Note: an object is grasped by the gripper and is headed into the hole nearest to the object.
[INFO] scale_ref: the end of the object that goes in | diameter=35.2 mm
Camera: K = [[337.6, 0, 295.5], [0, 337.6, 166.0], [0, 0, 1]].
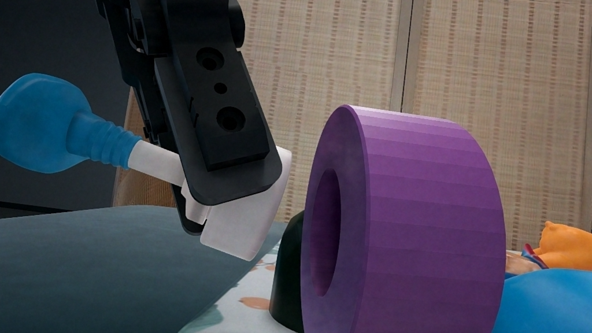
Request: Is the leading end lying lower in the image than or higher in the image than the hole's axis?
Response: Higher
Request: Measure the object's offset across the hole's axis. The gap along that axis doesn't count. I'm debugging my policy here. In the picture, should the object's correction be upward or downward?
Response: Downward
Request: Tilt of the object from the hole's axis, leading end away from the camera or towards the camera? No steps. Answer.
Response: Away
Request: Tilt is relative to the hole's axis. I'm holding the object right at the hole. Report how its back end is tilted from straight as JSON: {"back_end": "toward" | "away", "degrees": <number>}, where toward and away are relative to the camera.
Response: {"back_end": "toward", "degrees": 5}
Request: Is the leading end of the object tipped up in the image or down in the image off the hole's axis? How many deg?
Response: 14° down
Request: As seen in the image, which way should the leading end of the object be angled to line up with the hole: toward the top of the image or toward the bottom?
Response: top
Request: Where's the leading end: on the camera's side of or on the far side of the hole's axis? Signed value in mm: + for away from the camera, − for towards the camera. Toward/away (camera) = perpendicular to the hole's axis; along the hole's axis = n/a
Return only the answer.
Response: 5
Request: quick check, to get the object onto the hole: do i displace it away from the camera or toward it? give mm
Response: toward the camera, 5 mm
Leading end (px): (270, 204)
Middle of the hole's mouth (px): (322, 229)
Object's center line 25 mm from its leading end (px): (191, 175)
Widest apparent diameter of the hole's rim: 130 px
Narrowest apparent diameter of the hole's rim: 30 px
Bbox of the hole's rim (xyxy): [310, 167, 340, 296]
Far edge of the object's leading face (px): (262, 204)
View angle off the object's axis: 82°
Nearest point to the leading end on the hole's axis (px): (269, 224)
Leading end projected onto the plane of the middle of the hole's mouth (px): (321, 210)
